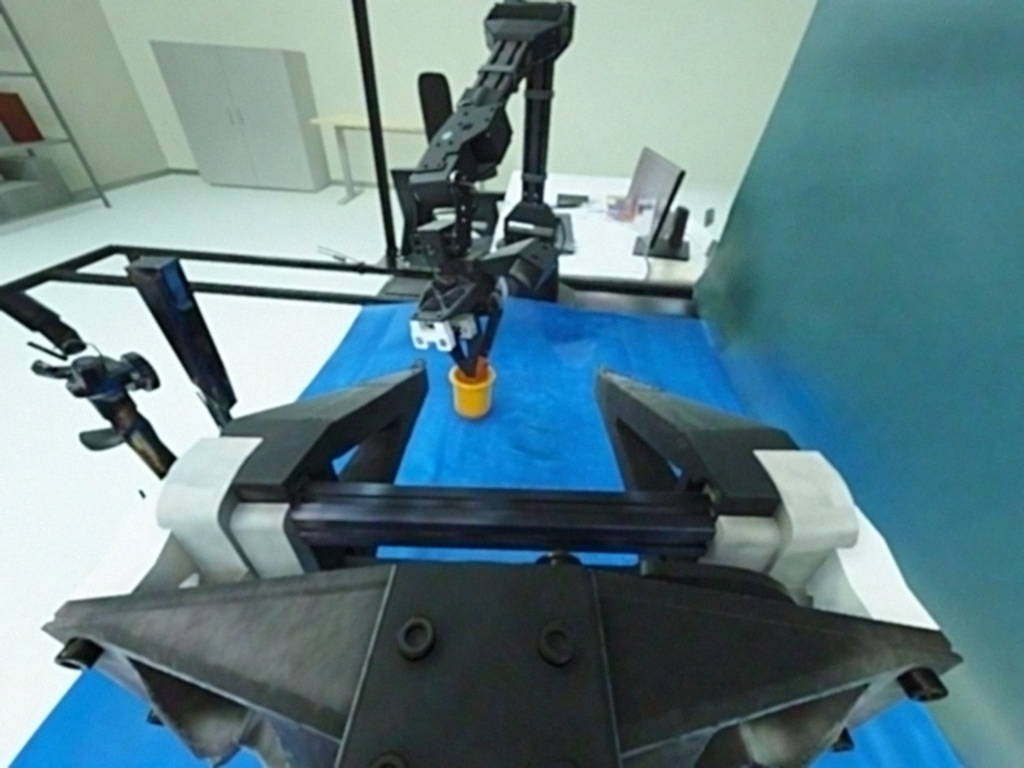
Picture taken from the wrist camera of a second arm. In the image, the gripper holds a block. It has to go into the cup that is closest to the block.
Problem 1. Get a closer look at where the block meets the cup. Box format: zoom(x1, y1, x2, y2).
zoom(410, 320, 510, 420)
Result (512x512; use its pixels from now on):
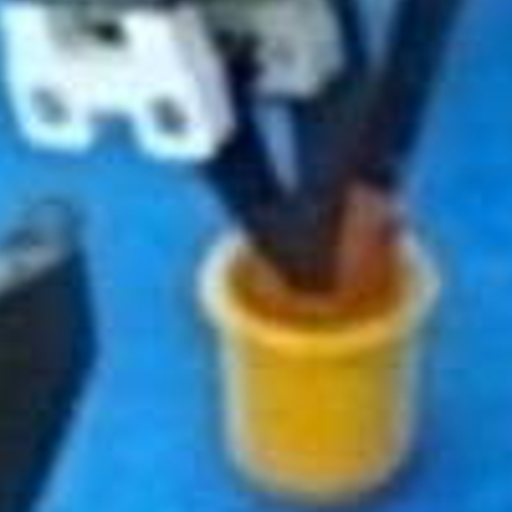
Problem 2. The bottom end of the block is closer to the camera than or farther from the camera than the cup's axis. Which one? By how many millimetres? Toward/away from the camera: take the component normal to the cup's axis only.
Unclear from this view: somewhere between 11.0 mm closer and 1.0 mm closer. I'd look again from closer, or from another side.
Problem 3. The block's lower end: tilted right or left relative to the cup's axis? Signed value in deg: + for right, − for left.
-4
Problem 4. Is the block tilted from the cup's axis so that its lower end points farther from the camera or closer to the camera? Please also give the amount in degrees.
0°
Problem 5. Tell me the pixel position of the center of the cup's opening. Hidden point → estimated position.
[320, 276]
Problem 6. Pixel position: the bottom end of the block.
[331, 287]
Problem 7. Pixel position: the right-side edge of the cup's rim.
[415, 276]
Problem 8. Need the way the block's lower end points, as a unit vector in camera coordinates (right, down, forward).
[-0.12, 0.79, 0.60]
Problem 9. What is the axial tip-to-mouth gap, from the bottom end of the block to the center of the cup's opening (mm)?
1.2 mm
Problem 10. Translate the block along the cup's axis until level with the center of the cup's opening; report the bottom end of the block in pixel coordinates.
[331, 291]
